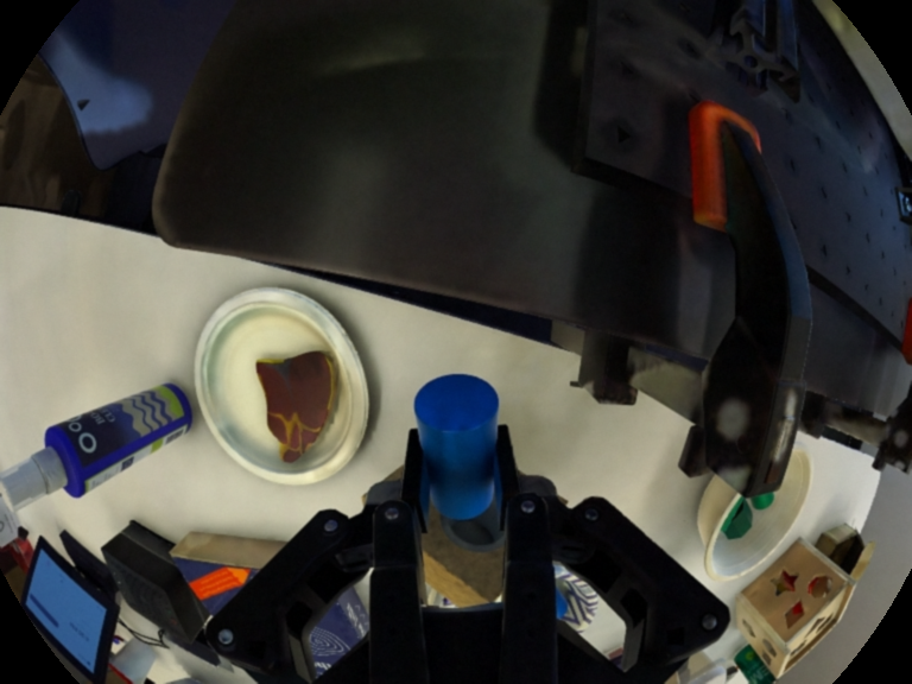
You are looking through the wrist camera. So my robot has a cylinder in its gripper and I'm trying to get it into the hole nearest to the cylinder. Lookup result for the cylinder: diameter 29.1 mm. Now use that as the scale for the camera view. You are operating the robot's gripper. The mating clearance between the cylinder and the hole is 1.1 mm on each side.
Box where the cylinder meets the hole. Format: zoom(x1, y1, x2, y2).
zoom(330, 340, 600, 610)
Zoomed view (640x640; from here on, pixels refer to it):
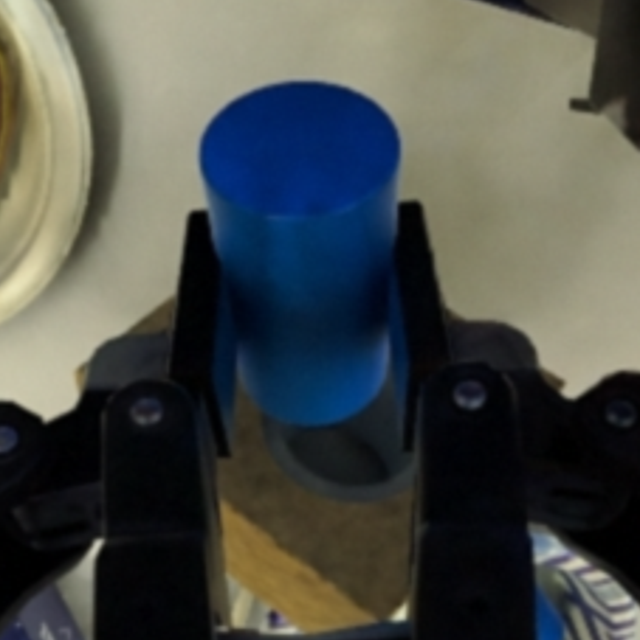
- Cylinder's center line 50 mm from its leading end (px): (300,189)
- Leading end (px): (312,362)
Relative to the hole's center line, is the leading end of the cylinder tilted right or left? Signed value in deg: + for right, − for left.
9
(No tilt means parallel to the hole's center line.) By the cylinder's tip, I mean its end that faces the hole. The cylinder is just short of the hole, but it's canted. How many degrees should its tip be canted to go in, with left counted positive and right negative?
+9°
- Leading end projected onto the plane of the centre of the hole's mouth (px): (301,410)
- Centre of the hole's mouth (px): (352,421)
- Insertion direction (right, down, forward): [-0.11, 0.82, 0.56]
